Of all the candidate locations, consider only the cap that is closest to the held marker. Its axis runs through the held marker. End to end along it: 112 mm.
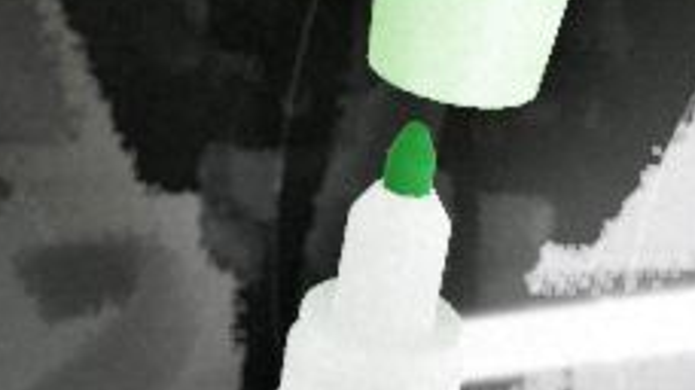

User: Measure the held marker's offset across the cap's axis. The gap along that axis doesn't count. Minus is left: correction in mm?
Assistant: 2.1 mm

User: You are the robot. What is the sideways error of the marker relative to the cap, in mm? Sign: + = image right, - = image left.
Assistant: -2.1 mm

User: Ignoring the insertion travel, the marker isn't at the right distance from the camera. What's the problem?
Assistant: It's too close to the camera.

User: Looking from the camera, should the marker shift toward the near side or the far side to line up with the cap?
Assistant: Far side

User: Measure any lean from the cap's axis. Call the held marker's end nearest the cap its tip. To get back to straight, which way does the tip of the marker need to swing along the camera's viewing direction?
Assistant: Toward the camera

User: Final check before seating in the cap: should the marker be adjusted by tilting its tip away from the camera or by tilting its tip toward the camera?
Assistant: It should be adjusted by tilting its tip 4° toward the camera.
